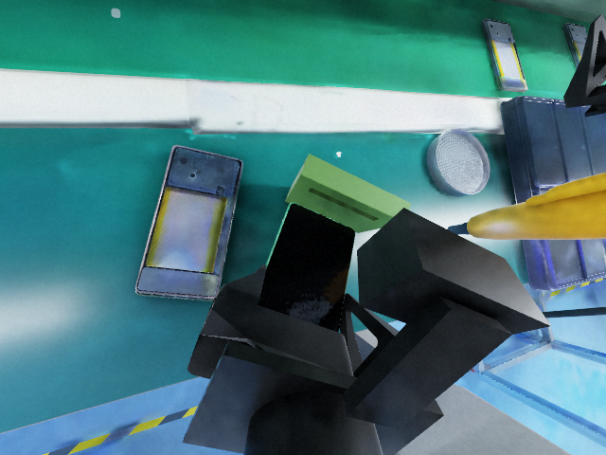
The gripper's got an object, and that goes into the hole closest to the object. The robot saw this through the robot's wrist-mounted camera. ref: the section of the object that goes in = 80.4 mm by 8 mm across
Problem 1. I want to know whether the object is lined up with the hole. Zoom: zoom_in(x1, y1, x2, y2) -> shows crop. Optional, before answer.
zoom_in(210, 130, 450, 370)
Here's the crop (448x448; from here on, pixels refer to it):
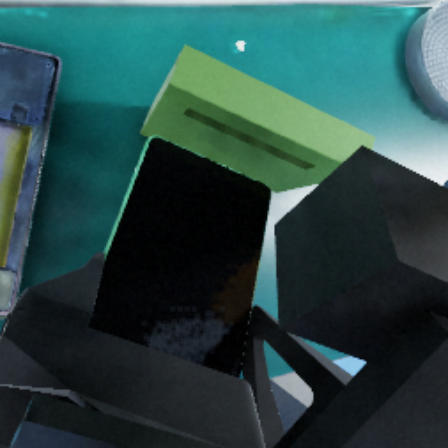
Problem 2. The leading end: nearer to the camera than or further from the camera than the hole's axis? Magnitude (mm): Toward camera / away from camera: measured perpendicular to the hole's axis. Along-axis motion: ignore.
Hard to tell from this view: somewhere between 1.0 mm further and 13.0 mm further. A closer look or another angle would help.
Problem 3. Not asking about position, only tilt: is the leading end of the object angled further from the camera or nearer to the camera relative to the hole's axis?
further
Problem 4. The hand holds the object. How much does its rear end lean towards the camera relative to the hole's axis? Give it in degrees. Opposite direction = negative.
15
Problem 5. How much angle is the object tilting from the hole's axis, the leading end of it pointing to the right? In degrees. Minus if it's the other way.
-4
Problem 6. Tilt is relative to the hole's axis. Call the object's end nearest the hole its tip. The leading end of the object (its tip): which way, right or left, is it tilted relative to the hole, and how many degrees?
Left, 4°
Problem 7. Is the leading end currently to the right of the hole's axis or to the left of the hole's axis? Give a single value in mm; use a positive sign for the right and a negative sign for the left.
-17.1
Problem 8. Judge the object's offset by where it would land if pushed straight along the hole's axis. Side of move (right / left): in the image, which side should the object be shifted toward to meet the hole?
Right
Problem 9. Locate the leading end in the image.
[211, 162]
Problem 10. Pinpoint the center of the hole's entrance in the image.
[250, 140]
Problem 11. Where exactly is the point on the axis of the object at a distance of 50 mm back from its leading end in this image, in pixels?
[190, 240]
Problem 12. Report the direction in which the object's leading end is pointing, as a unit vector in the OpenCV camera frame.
[0.27, -0.85, 0.46]
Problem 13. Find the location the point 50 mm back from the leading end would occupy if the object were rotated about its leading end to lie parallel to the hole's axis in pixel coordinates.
[182, 243]
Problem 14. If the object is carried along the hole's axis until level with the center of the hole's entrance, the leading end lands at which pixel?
[221, 133]
